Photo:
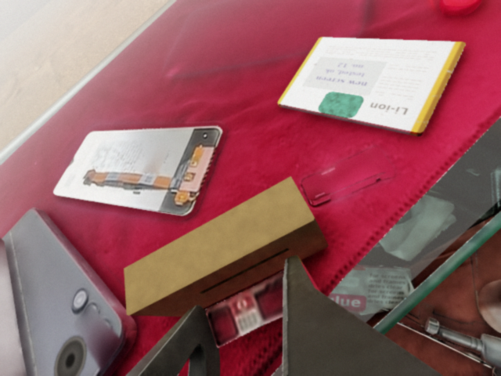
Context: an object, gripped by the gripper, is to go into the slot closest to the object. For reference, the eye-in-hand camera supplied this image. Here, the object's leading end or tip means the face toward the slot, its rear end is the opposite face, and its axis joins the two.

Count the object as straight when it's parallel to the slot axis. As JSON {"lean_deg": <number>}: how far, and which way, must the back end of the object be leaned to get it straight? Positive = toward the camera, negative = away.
{"lean_deg": 10}
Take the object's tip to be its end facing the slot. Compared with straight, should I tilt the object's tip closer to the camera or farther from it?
Farther from the camera.
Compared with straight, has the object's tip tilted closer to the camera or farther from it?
Closer to the camera.
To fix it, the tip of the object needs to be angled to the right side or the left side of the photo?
It needs to be angled to the right side.
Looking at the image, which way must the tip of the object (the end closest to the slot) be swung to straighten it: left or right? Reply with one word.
right
